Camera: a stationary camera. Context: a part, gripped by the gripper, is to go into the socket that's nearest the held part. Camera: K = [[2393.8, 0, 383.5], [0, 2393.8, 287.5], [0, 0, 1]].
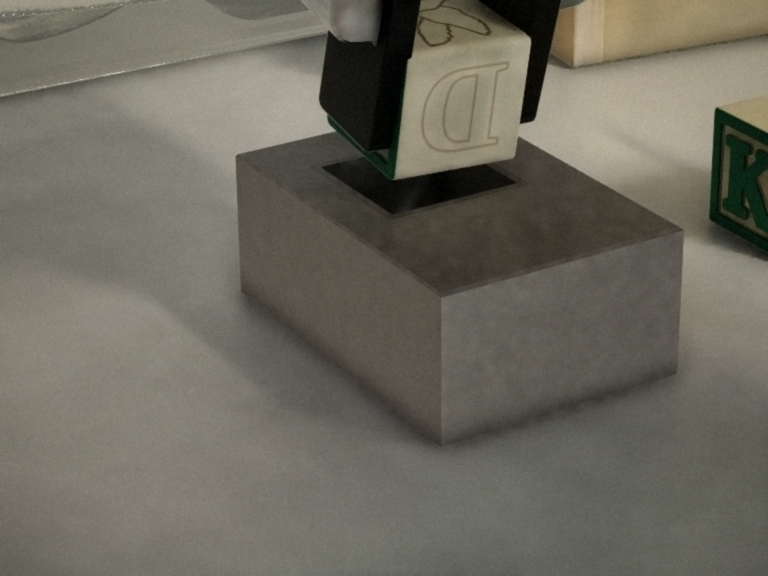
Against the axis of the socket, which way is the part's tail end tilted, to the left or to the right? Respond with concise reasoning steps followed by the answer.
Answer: Bottom at (419,142)
20 mm back along its center line: (429,58)
If it were straight, that would be at (419,55)
The difference has a component of 10.2 px to the right
At about 4.7 px/mm, that's 10.2 / 4.7 = 2.2 mm
Its tail end leans asin(2.2 / 20) = 6° that way, so its bottom points to the left
So: Right
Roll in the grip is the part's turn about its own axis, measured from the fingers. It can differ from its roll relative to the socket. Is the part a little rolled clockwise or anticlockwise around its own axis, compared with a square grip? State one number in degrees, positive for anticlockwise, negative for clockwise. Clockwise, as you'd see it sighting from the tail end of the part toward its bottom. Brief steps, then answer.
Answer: Across its bottom, its midline runs from (358,152) to (479,132)
Square in the fingers, that would run from (359,153) to (478,131)
So it's rolled about 2° clockwise
So: -2
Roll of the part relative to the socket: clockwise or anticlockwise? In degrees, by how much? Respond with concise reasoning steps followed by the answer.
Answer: Across its bottom, its midline runs from (358,152) to (479,132)
Matched to the socket, that would run from (358,153) to (478,131)
So it's rolled about 1° clockwise
So: 1° clockwise
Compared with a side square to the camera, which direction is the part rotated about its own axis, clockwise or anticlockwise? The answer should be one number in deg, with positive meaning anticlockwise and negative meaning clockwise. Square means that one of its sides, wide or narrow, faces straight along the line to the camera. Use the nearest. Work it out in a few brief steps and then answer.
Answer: Across its bottom, its midline runs from (358,152) to (479,132)
Square to the camera, that would run from (349,134) to (490,150)
So it's rolled about 34° anticlockwise
So: 34
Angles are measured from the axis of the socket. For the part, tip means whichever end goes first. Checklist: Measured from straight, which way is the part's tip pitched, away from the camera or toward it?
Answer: The tip is pitched 4° away from the camera.
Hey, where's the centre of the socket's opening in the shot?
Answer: (418,175)
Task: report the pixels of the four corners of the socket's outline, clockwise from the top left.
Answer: (320,167), (441,137), (517,182), (392,214)
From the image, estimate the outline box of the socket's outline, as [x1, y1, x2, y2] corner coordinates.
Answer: [320, 137, 517, 214]
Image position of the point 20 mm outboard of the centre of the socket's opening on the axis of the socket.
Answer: (417,88)
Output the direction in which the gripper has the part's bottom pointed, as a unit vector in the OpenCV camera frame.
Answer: [-0.10, 0.86, 0.50]
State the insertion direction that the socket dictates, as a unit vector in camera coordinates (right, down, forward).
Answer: [0.01, 0.90, 0.43]
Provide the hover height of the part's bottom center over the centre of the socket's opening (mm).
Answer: 7.4
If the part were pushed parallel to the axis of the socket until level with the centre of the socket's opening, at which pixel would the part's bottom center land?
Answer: (419,173)
